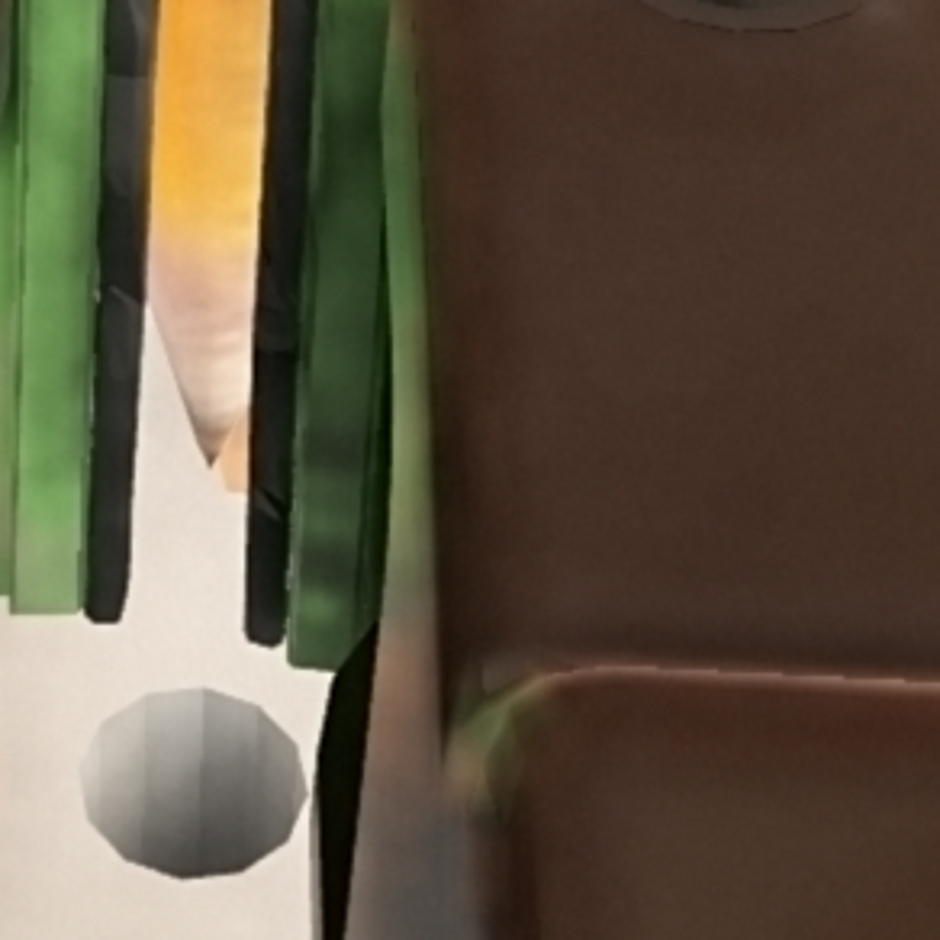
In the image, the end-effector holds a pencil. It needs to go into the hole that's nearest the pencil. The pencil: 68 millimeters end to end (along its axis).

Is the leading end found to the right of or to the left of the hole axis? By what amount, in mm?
right, 0.2 mm
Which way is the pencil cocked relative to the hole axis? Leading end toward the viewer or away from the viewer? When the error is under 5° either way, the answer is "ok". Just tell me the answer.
ok
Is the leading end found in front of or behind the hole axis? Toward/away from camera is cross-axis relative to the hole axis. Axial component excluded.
behind
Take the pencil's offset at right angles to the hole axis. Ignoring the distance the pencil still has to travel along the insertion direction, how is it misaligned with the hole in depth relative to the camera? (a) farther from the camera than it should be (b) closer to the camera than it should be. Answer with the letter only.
a
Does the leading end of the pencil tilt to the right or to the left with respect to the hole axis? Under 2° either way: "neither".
neither
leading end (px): [209, 469]
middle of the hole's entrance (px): [192, 781]
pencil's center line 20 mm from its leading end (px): [233, 98]
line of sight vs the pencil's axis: 39°
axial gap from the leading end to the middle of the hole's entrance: 9.6 mm
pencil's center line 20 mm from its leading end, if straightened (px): [224, 105]
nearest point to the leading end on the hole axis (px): [198, 631]
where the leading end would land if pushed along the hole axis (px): [203, 622]
